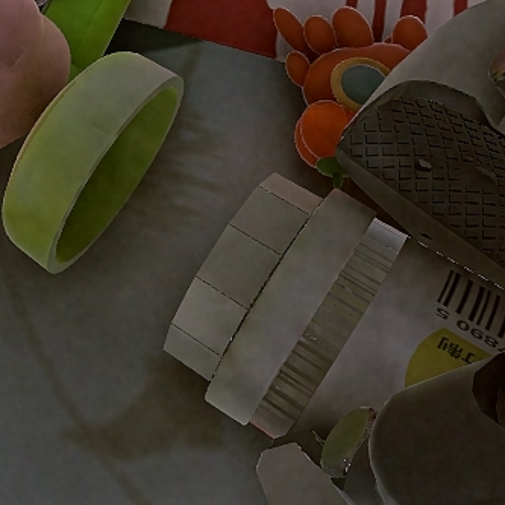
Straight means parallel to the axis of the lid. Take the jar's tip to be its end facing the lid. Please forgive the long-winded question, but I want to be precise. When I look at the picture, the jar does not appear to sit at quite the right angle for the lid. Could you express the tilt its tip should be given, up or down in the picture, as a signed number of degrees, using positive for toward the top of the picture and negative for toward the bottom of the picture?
+2°

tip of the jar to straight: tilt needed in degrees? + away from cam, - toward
-5°

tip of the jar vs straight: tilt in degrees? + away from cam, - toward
+5°

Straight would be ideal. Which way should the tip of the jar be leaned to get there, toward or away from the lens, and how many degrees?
Toward the lens, 5°

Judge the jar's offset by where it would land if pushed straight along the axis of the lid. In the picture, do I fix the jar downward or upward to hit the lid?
Fix it upward in the picture.

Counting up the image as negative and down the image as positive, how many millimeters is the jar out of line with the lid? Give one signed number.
+2.6 mm
